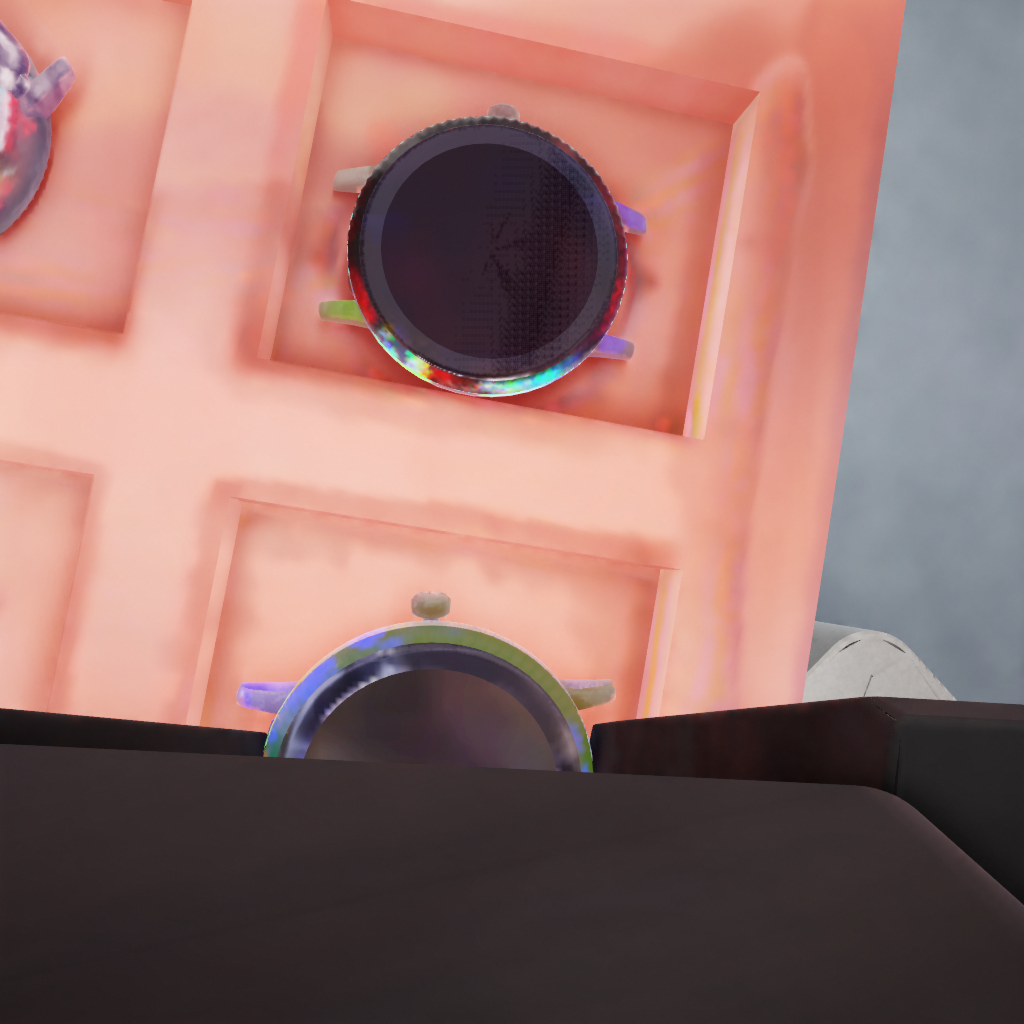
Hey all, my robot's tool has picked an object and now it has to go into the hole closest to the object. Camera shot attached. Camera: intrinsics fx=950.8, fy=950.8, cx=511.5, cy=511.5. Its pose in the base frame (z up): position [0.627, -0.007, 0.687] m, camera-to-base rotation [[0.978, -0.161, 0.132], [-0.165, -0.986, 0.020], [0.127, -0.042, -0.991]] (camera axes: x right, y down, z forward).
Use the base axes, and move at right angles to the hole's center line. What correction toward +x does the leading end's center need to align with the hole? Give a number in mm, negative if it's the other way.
+0.9
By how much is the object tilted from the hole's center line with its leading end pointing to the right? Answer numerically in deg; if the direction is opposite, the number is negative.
+2
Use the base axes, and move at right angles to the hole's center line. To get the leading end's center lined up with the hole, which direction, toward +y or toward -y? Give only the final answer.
+y
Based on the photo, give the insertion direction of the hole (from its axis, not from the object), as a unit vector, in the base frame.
[0.00, 0.00, -1.00]
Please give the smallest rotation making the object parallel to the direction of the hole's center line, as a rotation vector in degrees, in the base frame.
[-11, 3, 0]
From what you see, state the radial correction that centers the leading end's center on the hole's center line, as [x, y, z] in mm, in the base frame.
[0.9, 3.4, 0.0]
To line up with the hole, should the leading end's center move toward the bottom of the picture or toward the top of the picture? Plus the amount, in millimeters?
up, 3.5 mm
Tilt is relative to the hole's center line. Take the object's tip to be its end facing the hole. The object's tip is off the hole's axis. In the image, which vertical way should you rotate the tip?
Down
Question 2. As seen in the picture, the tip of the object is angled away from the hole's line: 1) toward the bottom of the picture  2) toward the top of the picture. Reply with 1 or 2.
2
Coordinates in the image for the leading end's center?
(428, 758)
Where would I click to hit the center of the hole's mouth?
(429, 723)
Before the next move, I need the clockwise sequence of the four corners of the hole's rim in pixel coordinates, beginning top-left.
(225, 492), (683, 568), (626, 947), (152, 891)
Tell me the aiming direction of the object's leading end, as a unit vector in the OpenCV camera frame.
[-0.10, -0.15, 0.98]
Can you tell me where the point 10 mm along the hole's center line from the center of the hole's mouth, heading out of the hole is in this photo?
(432, 736)
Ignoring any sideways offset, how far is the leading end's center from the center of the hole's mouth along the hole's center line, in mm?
Can't tell exactly when looking along the axis: about 0 to 13 mm. A side view would help.
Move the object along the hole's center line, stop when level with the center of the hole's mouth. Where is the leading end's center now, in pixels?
(426, 748)
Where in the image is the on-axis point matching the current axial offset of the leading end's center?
(431, 732)
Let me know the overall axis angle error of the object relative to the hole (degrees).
11 degrees
